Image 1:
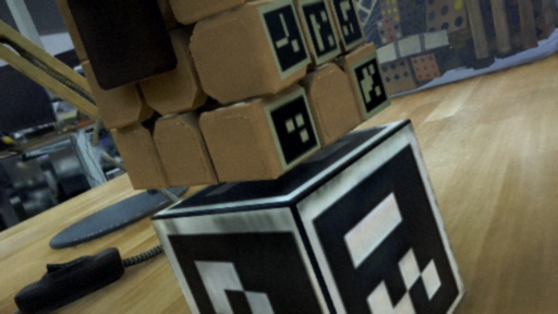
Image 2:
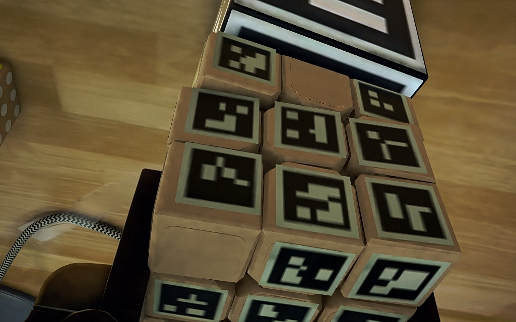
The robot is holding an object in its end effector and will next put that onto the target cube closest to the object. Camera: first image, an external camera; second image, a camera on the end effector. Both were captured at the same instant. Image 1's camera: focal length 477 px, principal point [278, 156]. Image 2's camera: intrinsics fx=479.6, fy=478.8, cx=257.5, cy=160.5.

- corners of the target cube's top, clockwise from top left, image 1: [147, 217], [273, 148], [412, 117], [290, 202]
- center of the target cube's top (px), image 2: [291, 116]
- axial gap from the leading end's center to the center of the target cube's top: 5.9 mm

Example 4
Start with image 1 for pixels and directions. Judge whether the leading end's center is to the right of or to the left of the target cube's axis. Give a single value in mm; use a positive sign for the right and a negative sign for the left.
-2.0

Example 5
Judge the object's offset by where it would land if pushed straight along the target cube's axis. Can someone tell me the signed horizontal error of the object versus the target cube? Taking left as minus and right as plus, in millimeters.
-2.0 mm
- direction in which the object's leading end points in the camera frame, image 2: [0.06, -0.70, 0.71]
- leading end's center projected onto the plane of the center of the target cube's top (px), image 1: [272, 167]

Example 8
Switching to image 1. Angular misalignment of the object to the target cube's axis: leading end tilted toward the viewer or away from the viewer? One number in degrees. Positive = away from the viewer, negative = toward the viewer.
3.1
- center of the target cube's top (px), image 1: [279, 167]
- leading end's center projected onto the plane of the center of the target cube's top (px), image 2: [280, 125]
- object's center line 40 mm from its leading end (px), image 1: [219, 11]
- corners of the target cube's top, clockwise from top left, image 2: [229, 2], [431, 77], [334, 195], [177, 148]
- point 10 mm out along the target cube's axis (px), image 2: [290, 140]
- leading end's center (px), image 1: [264, 148]
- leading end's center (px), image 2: [278, 138]
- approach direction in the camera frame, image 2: [0.09, -0.74, 0.67]
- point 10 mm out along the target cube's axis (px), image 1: [267, 134]
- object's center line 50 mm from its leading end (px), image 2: [272, 289]

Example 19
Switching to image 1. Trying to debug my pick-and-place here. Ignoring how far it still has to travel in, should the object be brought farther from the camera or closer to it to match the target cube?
Closer

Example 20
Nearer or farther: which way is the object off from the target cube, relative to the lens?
Farther

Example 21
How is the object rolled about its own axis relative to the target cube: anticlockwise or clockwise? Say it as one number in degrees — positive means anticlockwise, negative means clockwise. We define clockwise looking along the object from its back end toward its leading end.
1.2

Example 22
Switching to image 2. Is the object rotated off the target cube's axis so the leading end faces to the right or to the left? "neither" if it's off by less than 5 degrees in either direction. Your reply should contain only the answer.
neither
